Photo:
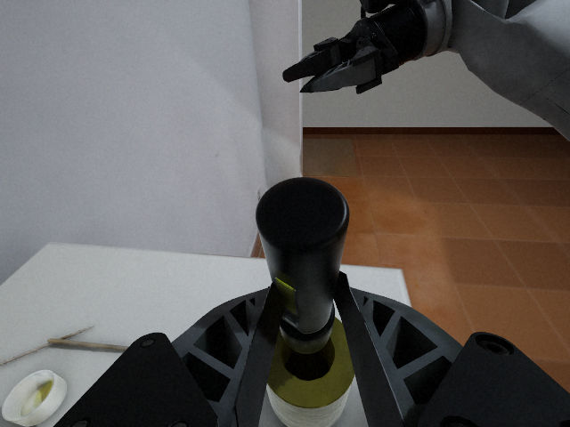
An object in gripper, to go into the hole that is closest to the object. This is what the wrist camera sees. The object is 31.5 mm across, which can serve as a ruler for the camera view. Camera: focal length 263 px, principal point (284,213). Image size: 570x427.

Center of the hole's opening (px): (307,350)
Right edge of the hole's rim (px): (334,351)
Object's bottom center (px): (305,327)
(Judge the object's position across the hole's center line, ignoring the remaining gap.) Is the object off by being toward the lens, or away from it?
Away from the lens, 11.2 mm.
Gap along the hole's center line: 5.9 mm
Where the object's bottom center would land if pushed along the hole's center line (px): (305,331)
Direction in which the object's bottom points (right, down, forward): [0.07, 0.61, 0.79]
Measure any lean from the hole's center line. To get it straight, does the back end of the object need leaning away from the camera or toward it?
Away from the camera
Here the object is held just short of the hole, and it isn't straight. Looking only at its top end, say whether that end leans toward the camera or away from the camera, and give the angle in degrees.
Toward the camera, 12°
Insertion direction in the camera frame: [0.05, 0.77, 0.64]
